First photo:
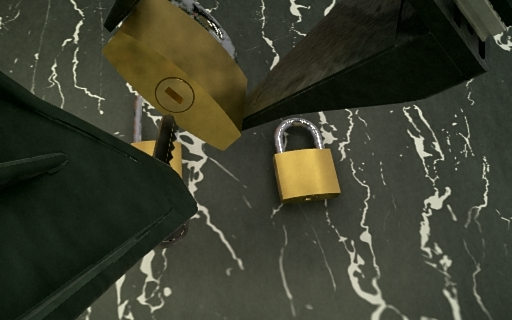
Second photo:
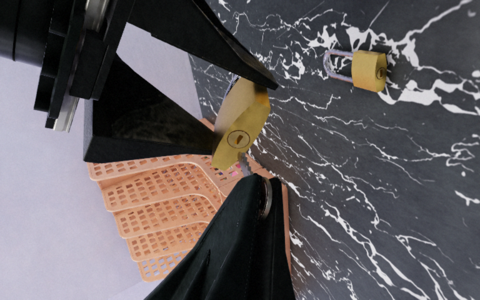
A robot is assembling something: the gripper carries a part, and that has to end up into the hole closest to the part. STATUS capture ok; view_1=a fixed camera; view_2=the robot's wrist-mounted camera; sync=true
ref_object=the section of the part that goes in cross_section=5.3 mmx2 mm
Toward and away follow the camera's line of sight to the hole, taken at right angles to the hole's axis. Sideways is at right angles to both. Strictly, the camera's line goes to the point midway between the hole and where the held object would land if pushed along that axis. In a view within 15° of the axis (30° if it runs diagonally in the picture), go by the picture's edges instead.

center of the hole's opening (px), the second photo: (238, 139)
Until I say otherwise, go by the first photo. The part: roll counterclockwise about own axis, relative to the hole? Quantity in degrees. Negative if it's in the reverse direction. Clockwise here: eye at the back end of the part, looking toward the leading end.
10
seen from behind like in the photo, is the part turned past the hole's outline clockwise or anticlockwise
anticlockwise
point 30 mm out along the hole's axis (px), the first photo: (154, 152)
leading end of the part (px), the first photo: (169, 116)
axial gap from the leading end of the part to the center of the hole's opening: 11.3 mm
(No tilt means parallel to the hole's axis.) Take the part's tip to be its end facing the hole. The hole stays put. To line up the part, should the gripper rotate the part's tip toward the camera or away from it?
Rotate the tip 11° away from the camera.
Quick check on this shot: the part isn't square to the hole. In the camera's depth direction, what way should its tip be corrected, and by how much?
Away from the camera, 11°
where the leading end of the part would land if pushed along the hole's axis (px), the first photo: (176, 96)
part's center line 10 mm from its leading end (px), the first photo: (164, 141)
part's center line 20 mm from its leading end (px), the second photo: (249, 179)
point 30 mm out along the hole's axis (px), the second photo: (239, 181)
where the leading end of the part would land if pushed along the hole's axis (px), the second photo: (239, 139)
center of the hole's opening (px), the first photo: (174, 95)
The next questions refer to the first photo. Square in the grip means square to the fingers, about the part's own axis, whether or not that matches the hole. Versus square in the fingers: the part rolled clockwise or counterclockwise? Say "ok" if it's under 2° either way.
counterclockwise
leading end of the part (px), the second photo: (239, 153)
